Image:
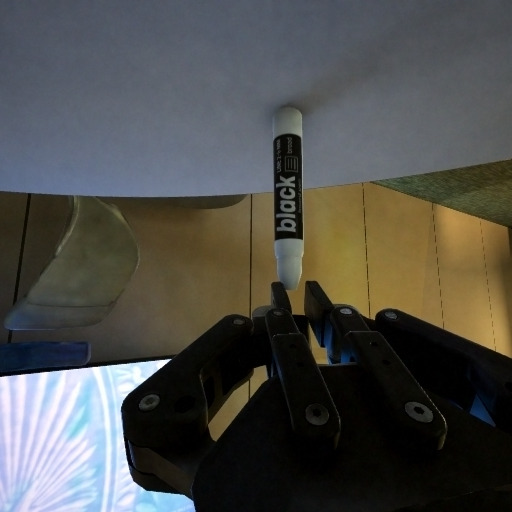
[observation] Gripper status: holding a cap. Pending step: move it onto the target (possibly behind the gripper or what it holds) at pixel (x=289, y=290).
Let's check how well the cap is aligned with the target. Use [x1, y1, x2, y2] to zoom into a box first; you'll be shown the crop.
[240, 240, 340, 340]
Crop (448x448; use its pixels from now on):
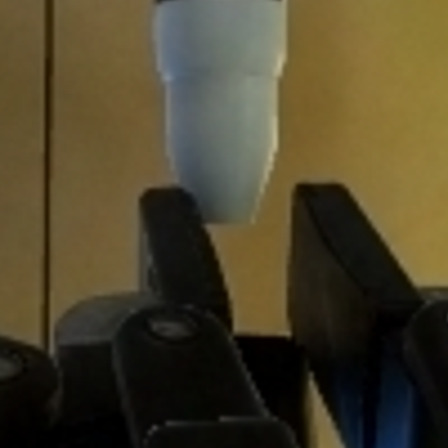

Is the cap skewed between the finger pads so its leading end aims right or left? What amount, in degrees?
Unclear from this view: somewhere between 31.0° left and 23.0° right. I'd look again from closer, or from another side.

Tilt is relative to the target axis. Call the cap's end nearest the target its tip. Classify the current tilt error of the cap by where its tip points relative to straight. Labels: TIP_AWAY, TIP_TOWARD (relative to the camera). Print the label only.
TIP_TOWARD

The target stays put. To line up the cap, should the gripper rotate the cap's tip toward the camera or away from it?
Rotate the tip 4.8° away from the camera.

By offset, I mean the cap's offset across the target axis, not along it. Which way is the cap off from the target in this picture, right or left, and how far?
Right, 3 mm

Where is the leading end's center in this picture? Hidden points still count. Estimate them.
(247, 341)

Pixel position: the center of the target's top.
(223, 224)

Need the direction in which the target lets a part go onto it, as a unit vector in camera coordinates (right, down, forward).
[0.00, -0.99, 0.15]

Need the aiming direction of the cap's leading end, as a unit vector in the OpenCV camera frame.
[-0.01, -1.00, 0.07]

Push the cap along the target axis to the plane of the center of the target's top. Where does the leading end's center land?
(245, 225)

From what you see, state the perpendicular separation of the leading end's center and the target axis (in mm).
6
